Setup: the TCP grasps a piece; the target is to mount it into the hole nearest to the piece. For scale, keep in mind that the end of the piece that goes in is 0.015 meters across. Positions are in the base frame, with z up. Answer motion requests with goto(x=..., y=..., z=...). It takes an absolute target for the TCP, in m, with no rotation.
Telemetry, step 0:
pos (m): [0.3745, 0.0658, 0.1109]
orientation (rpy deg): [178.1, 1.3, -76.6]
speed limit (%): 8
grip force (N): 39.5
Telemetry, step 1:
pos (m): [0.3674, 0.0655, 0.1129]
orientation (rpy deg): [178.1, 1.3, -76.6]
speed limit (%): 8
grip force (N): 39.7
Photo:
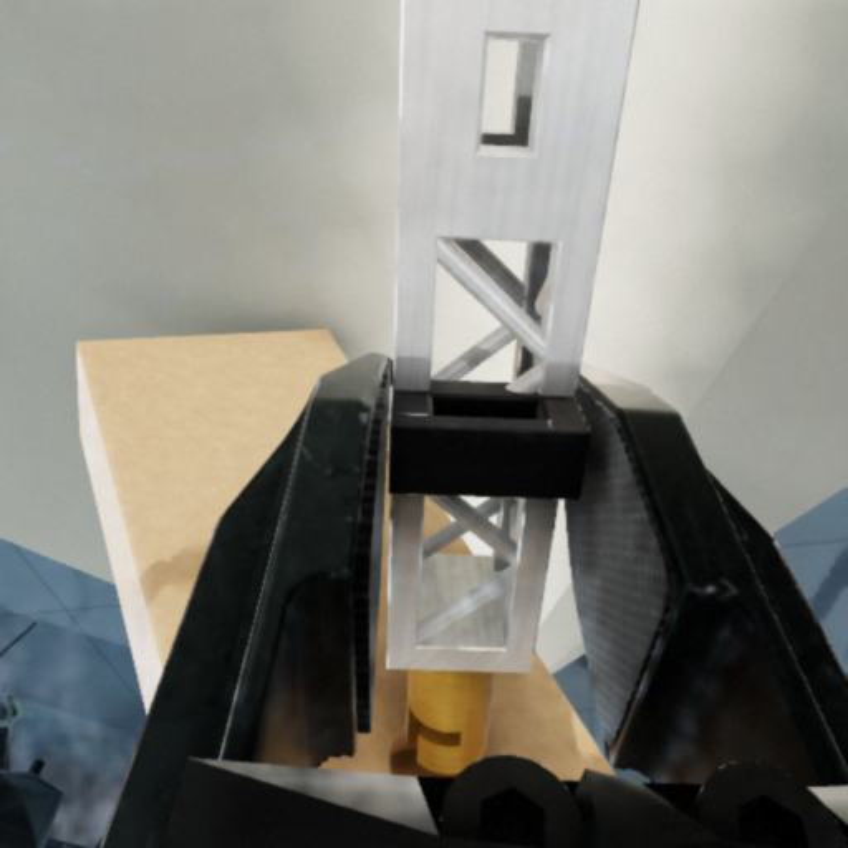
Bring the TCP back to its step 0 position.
goto(x=0.3745, y=0.0658, z=0.1109)
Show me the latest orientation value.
[178.1, 1.3, -76.6]
